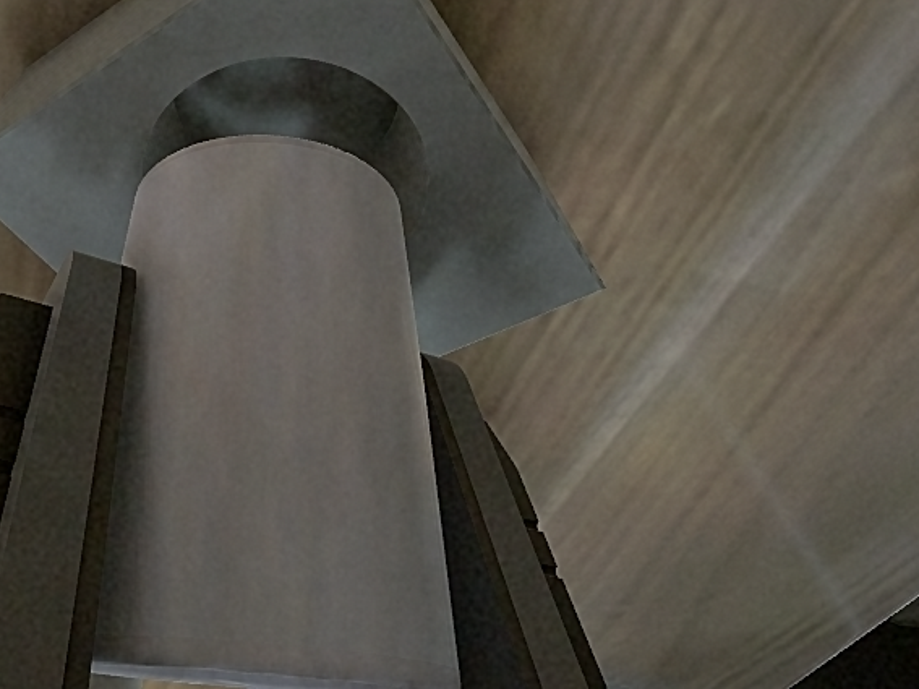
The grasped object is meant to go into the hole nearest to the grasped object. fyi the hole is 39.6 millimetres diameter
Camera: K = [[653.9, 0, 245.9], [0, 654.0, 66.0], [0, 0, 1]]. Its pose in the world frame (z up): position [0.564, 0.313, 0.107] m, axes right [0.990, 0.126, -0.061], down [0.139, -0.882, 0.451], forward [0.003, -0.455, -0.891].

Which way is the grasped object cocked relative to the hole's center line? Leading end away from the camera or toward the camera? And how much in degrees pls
toward, 18°
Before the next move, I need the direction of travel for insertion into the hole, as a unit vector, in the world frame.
[0.00, 0.00, -1.00]
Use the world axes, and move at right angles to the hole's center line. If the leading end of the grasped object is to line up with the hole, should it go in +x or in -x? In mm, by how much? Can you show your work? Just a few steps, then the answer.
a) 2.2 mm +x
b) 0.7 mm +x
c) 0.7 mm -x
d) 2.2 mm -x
Move right ≈ 2.2 mm, along [0.99, 0.12, 0.00]
Move away from the camera ≈ 0.5 mm, along [0.12, -0.99, 0.00]
x: 2.2 × 0.99 + 0.5 × 0.12 = 2.2 mm
Answer: a
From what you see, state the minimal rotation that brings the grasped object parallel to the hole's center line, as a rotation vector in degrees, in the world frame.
[-18, -2, 0]
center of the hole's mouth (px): (283, 185)
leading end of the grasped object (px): (266, 216)
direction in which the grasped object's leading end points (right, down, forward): [0.06, -0.71, 0.70]
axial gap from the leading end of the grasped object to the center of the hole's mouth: 7.2 mm
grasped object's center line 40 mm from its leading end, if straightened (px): (248, 567)
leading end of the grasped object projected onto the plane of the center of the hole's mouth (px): (268, 181)
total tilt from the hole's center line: 18°
